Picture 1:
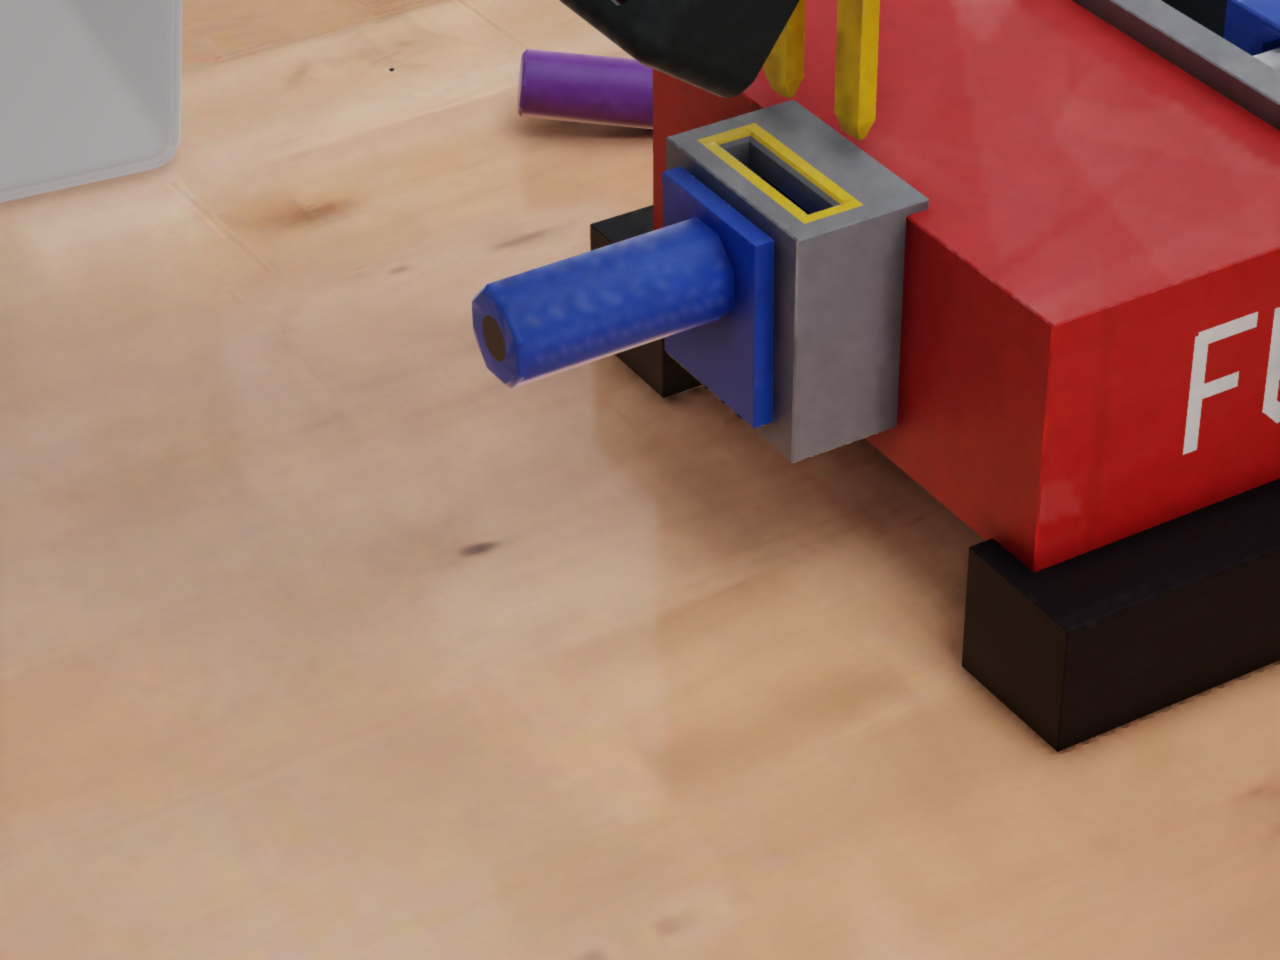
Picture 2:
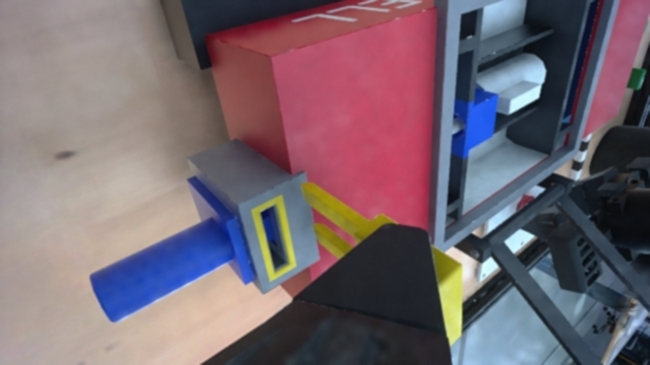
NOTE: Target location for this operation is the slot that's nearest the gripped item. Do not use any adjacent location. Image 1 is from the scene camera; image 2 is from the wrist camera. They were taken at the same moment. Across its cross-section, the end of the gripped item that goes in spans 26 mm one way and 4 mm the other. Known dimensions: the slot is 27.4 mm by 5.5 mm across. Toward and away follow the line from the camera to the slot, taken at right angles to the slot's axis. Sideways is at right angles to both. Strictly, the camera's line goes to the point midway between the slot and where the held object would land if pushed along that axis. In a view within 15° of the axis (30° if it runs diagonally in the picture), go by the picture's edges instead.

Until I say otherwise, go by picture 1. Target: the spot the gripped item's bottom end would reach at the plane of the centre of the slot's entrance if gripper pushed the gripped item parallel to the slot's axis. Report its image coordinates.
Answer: (817, 131)
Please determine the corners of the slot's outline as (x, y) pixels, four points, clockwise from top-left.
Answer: (718, 142), (750, 133), (841, 202), (808, 212)
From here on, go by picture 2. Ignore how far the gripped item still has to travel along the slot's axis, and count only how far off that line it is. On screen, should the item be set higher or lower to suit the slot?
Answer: lower
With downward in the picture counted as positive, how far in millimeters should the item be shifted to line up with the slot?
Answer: +16.0 mm
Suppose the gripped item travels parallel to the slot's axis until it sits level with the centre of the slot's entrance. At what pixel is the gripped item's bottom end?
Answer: (303, 204)
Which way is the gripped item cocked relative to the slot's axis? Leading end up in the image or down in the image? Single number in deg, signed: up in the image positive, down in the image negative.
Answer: 0
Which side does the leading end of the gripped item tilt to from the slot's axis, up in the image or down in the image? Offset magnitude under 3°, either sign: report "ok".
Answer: ok
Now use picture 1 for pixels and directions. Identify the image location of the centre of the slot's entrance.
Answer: (778, 172)
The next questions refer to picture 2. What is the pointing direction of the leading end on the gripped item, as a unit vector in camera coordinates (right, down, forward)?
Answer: [-0.60, -0.39, 0.70]
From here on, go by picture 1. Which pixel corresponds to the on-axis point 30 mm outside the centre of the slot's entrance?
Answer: (782, 14)
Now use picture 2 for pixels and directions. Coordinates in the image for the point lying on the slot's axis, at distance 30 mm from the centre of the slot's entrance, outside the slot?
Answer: (326, 288)
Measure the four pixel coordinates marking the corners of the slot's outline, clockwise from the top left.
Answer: (259, 213), (276, 204), (289, 264), (274, 273)
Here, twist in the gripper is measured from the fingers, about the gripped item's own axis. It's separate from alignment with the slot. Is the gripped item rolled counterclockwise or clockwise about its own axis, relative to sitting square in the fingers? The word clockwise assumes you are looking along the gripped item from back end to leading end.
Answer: Counterclockwise
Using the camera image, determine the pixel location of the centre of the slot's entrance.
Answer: (275, 240)
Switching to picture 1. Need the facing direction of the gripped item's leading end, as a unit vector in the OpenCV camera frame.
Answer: [0.01, 0.82, 0.57]
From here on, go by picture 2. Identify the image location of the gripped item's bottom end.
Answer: (309, 208)
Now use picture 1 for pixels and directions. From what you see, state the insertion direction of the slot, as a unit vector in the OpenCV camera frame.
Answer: [0.01, 0.82, 0.57]
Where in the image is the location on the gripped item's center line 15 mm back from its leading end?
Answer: (820, 37)
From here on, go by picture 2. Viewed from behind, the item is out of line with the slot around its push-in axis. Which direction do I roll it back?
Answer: Clockwise
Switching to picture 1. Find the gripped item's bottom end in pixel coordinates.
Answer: (818, 114)
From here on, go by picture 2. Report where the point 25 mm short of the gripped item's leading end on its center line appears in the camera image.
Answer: (355, 243)
